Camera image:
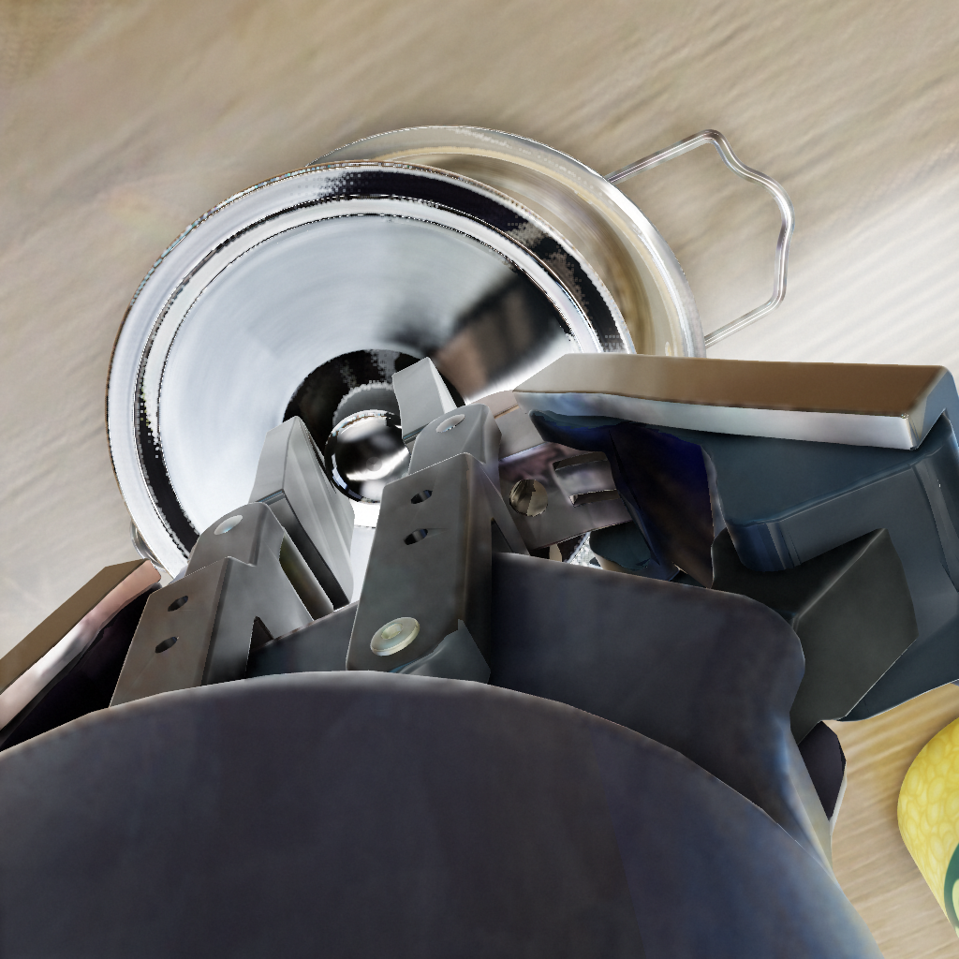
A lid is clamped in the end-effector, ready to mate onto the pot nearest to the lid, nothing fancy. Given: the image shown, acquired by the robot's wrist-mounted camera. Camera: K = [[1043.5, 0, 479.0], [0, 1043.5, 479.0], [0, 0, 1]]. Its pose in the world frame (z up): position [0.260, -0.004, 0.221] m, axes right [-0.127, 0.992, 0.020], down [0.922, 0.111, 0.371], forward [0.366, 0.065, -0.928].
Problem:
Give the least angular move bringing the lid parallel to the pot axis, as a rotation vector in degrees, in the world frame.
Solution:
[1, -1, 0]
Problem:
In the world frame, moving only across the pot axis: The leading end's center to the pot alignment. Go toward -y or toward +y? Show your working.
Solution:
Move to the right ≈ 12.1 mm, along [0.01, 1.00, 0.00]
Move away from the viewer ≈ -6.6 mm, along [1.00, -0.01, 0.00]
y: 12.1 × 1.0 + -6.6 × -0.01 = 12.2 mm
Final answer: +y
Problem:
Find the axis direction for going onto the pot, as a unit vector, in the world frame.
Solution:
[0.00, 0.00, -1.00]
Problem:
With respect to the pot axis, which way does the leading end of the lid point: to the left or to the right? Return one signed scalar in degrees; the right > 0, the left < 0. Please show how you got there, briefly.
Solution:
Leading end at (379, 434)
10 mm back along its center line: (375, 454)
If it were straight, that would be at (375, 453)
The difference has a component of 0.6 px to the right
At about 5.68 px/mm, that's 0.6 / 5.68 = 0.1 mm
Its rear end leans asin(0.1 / 10) = 1° that way, so its leading end points to the left
Final answer: -1
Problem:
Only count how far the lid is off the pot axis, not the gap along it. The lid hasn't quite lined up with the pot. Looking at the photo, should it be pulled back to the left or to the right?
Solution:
It should be pulled back to the right.
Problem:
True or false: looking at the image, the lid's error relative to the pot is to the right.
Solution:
False
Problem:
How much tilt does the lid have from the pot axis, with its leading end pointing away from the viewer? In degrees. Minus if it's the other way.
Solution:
-1
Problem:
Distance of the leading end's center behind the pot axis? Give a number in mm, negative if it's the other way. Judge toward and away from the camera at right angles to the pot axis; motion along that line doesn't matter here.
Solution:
6.6
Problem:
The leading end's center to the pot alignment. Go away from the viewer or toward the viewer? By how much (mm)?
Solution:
Toward, 6.6 mm
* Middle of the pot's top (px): (448, 398)
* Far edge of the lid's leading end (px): (357, 629)
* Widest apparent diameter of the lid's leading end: 456 px
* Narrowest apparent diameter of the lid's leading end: 425 px
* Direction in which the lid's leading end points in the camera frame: [-0.03, -0.38, 0.92]
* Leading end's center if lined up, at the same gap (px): (448, 409)
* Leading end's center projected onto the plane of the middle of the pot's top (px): (381, 423)
